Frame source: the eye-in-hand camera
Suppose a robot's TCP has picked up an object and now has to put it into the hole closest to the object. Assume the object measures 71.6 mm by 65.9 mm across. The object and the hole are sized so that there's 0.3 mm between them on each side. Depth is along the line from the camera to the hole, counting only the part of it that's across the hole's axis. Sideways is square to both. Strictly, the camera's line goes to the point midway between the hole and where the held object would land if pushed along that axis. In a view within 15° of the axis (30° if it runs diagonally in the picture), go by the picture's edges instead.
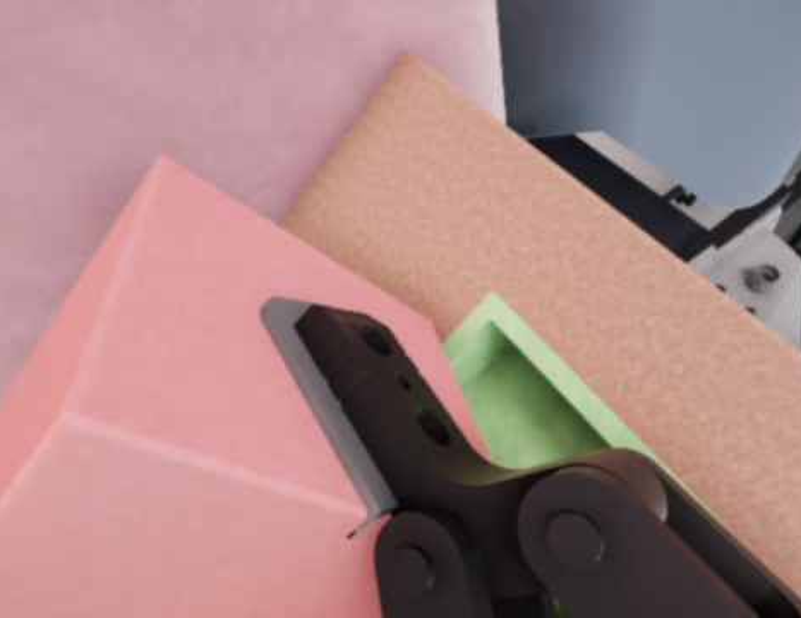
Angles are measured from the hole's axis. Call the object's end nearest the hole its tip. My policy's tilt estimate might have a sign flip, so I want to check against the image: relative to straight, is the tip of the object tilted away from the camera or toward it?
The tip is tilted toward the camera.
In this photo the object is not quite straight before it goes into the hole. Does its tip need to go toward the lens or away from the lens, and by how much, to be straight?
Away from the lens, 7°
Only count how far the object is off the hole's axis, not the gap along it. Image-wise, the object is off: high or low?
High
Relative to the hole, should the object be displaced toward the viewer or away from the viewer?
Toward the viewer
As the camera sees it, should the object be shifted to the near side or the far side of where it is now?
the near side
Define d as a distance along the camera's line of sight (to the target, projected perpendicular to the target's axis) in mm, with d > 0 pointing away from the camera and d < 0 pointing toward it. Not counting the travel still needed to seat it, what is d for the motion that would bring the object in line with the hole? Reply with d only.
-17.4
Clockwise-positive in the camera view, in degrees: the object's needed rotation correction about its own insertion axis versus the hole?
-4°
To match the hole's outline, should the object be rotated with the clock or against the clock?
against
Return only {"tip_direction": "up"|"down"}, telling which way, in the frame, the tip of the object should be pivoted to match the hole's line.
{"tip_direction": "up"}
